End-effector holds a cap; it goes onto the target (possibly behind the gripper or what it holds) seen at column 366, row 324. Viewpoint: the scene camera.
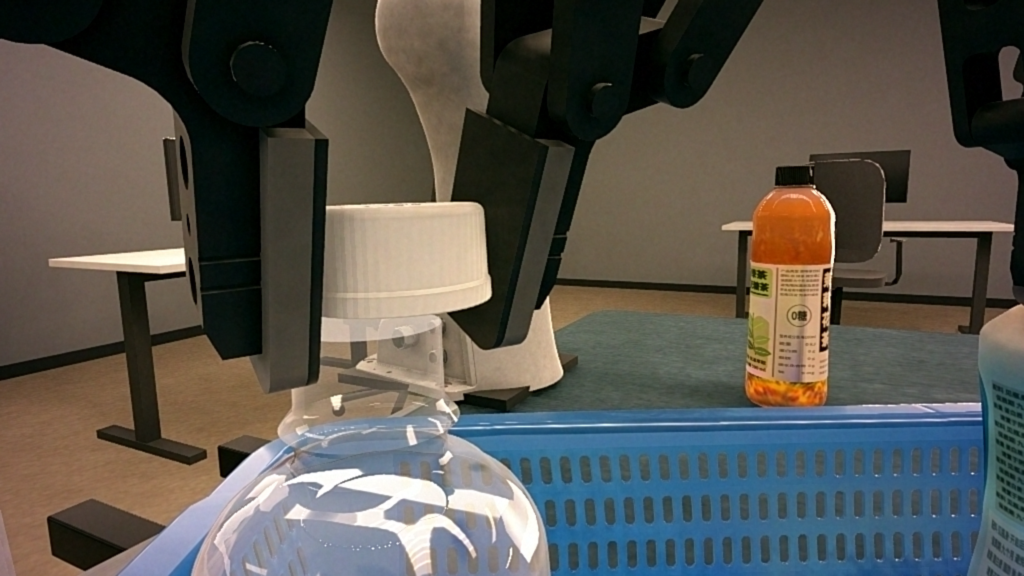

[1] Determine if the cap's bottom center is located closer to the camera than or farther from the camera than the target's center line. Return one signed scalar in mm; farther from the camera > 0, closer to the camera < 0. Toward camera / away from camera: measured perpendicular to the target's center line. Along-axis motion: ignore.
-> -4.2
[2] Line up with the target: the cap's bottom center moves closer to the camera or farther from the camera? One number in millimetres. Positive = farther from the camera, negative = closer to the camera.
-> +4.2
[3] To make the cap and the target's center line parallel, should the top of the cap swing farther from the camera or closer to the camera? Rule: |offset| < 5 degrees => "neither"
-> neither
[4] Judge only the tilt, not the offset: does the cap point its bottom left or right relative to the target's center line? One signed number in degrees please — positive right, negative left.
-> +1
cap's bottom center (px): (396, 299)
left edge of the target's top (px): (286, 329)
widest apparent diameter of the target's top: 153 px
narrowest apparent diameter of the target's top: 29 px
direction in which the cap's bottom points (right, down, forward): [0.03, 0.99, 0.16]
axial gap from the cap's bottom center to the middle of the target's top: 4.6 mm
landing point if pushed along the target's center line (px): (397, 327)
